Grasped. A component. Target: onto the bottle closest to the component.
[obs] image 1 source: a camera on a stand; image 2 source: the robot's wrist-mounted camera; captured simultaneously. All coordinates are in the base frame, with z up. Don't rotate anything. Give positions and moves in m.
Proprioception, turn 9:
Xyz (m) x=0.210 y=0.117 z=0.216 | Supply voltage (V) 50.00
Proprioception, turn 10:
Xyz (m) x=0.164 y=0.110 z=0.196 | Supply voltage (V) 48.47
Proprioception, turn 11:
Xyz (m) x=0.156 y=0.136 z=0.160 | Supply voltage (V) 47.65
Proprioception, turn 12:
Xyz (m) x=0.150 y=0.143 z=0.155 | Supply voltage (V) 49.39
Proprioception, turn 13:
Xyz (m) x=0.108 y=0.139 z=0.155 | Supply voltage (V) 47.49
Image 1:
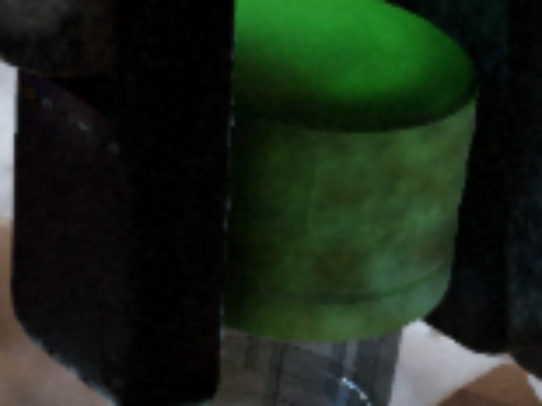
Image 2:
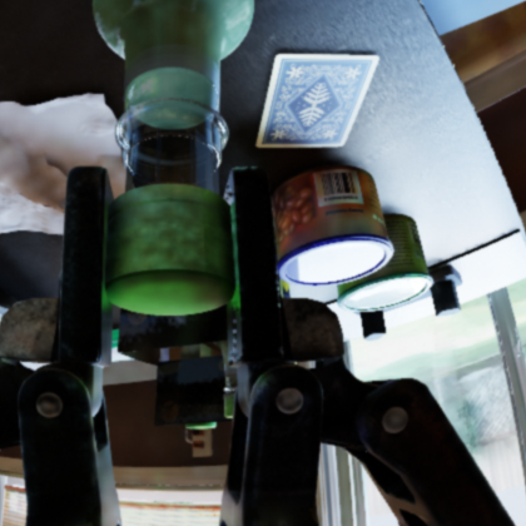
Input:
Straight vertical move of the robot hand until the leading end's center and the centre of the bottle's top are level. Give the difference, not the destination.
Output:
x=0.000 y=0.000 z=-0.002
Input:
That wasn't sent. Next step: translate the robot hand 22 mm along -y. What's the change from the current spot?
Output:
x=0.000 y=-0.022 z=0.000
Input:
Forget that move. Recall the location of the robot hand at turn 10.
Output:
x=0.164 y=0.110 z=0.196
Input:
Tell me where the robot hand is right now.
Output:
x=0.108 y=0.139 z=0.155
